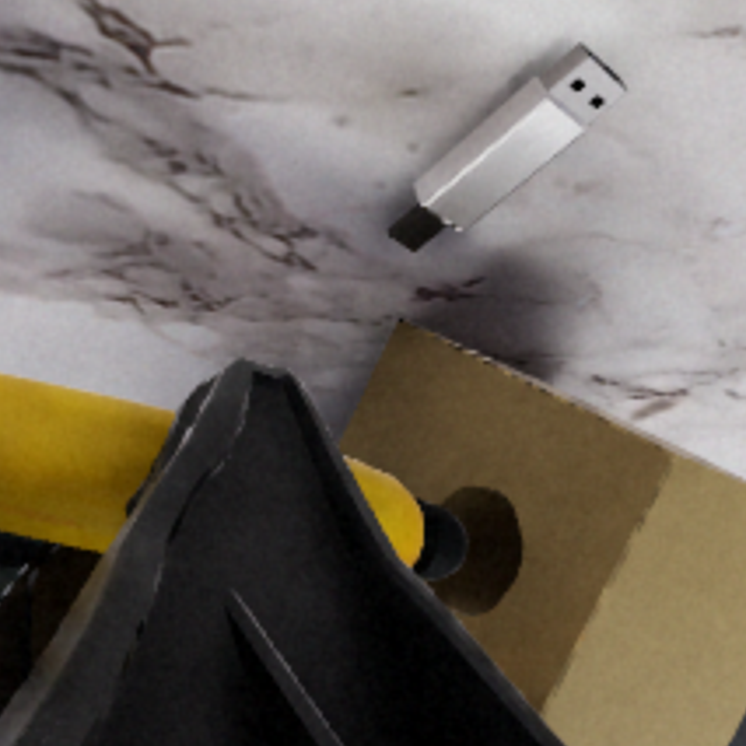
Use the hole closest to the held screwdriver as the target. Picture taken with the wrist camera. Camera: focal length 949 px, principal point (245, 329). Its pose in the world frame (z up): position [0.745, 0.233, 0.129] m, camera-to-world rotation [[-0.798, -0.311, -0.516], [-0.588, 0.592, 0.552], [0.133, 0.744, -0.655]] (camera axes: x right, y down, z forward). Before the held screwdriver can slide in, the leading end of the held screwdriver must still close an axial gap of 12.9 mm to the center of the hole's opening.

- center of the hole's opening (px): (470, 549)
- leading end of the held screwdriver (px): (448, 546)
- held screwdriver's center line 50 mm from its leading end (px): (191, 490)
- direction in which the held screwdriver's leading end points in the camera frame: [0.80, 0.27, 0.54]
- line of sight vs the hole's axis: 42°
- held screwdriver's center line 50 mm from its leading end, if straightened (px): (191, 473)
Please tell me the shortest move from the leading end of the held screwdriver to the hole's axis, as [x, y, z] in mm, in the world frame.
[0.0, 5.3, -5.0]
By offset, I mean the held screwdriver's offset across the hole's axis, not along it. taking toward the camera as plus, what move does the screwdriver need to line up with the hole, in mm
-7 mm
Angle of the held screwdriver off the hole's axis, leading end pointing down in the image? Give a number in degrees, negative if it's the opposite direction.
-2
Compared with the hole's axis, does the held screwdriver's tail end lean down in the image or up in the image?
down
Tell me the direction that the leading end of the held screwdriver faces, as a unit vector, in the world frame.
[-1.00, -0.01, -0.05]
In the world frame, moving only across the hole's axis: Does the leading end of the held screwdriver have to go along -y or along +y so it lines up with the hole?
+y
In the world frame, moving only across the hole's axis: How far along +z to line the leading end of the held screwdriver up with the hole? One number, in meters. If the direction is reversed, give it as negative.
-0.005
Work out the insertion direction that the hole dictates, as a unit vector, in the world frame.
[-1.00, 0.00, 0.00]
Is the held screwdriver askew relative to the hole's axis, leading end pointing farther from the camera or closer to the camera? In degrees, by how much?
farther, 1°
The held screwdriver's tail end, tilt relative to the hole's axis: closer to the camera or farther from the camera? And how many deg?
closer, 1°
